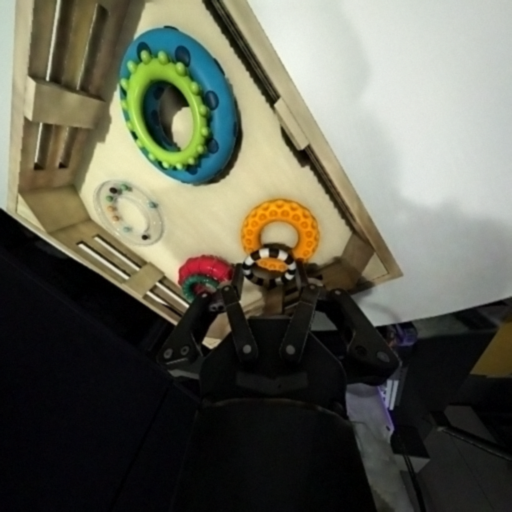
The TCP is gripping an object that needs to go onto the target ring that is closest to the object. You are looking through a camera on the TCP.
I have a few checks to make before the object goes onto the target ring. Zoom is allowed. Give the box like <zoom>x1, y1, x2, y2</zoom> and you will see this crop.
<zoom>200, 160, 380, 340</zoom>
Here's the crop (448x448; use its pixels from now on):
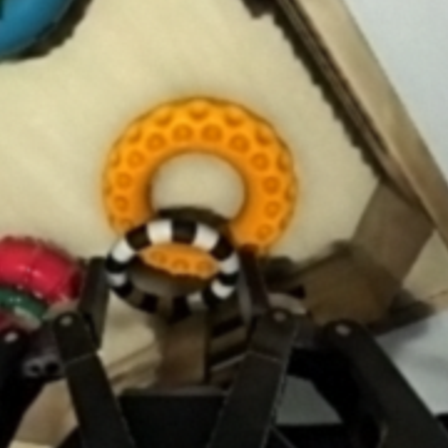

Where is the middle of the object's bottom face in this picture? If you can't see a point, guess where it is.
[171, 264]

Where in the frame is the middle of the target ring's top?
[194, 207]

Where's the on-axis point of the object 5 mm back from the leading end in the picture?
[171, 272]

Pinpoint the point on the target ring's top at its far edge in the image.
[184, 276]

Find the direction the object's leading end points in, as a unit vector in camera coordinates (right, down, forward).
[0.04, -0.70, 0.72]

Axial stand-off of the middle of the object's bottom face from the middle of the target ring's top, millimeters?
8.1 mm

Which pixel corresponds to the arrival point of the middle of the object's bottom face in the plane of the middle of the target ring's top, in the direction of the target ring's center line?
[172, 254]

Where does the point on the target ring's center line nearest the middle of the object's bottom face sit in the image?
[193, 216]

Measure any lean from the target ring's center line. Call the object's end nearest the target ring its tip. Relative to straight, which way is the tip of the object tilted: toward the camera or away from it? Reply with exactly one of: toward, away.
toward

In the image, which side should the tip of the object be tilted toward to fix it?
Right

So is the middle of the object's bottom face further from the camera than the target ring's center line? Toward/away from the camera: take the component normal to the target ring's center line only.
yes

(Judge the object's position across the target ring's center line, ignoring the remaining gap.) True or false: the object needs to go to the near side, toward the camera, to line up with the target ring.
True
